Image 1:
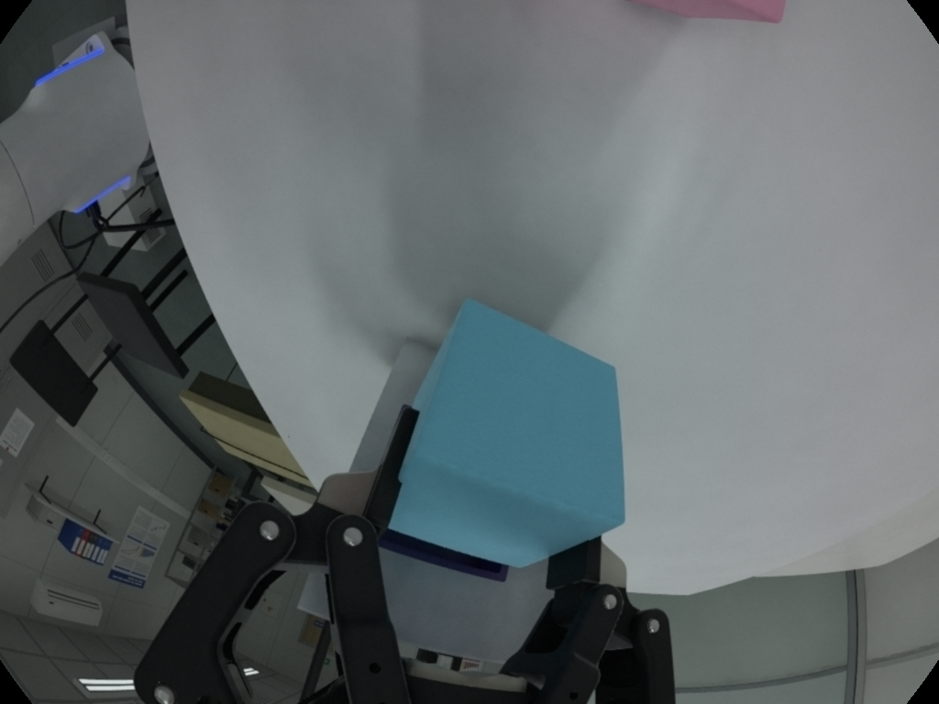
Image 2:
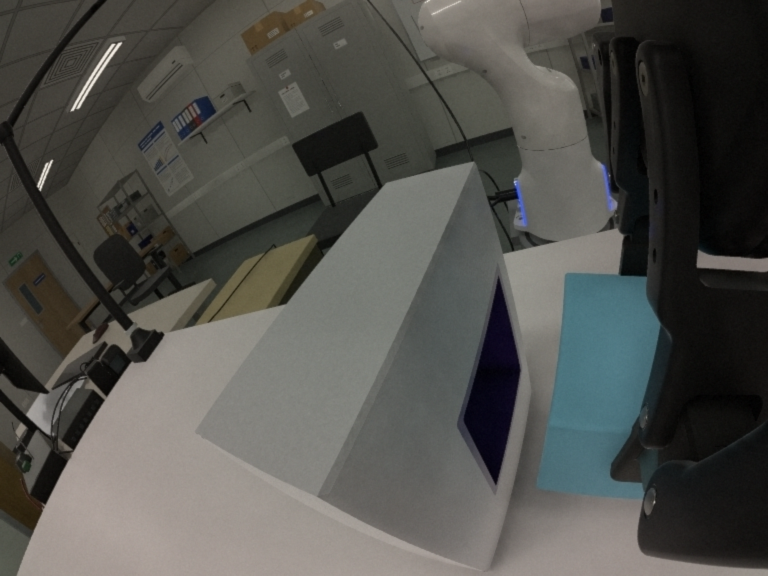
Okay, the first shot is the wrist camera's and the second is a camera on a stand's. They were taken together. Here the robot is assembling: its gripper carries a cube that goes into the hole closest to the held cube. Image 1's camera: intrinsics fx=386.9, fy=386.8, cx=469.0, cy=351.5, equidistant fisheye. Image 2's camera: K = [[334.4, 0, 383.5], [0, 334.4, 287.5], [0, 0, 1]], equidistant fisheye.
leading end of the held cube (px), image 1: (465, 479)
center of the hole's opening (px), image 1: (451, 491)
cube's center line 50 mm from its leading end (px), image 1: (525, 418)
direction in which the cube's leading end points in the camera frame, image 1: [-0.37, 0.62, 0.69]
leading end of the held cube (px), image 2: (555, 388)
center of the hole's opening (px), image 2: (501, 387)
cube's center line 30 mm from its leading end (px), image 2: (632, 394)
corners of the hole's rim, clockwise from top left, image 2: (498, 273), (520, 369), (496, 486), (462, 420)
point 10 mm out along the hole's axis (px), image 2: (526, 388)
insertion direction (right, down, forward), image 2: [-0.84, 0.07, 0.55]
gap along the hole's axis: 21.1 mm
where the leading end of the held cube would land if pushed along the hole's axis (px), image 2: (500, 387)
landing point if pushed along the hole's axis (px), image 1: (451, 492)
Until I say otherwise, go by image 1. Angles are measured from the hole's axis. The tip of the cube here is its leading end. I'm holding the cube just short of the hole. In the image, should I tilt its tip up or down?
Up
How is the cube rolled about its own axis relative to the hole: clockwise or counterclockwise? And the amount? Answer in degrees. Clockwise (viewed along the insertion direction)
0°
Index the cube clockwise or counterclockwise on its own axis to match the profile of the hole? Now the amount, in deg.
0°
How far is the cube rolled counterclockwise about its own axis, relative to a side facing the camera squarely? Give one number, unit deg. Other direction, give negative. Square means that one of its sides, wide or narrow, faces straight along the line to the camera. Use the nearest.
+29
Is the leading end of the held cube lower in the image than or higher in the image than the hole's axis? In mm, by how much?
lower, 0.6 mm
